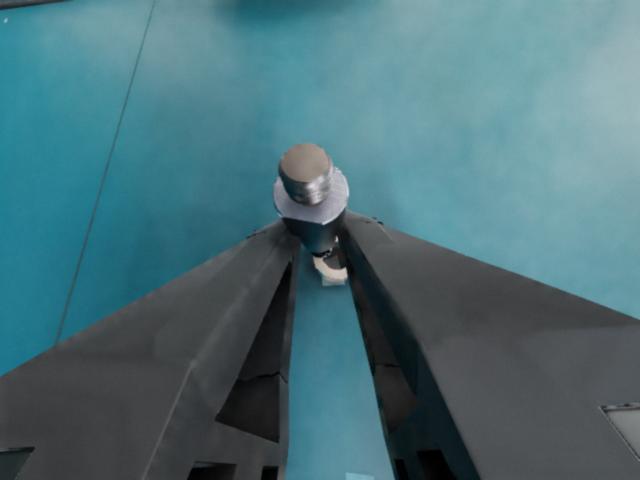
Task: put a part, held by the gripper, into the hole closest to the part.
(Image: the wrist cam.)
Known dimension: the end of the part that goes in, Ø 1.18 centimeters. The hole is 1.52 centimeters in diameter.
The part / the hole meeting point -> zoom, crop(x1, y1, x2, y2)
crop(270, 190, 370, 290)
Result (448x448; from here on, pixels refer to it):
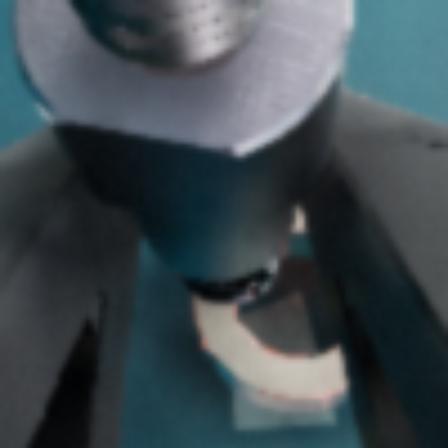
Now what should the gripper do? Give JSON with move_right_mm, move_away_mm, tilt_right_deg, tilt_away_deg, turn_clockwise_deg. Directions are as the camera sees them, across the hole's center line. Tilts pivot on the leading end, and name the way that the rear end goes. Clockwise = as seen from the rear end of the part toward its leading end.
{"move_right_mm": 7.8, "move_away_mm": -2.0, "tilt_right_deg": 0, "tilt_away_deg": 2, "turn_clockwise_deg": 0}
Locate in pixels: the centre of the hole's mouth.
(298, 292)
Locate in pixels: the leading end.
(229, 258)
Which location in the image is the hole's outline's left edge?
(233, 295)
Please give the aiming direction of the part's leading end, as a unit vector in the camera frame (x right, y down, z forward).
[0.06, 0.30, 0.95]
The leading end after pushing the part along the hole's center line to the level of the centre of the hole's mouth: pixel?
(232, 279)
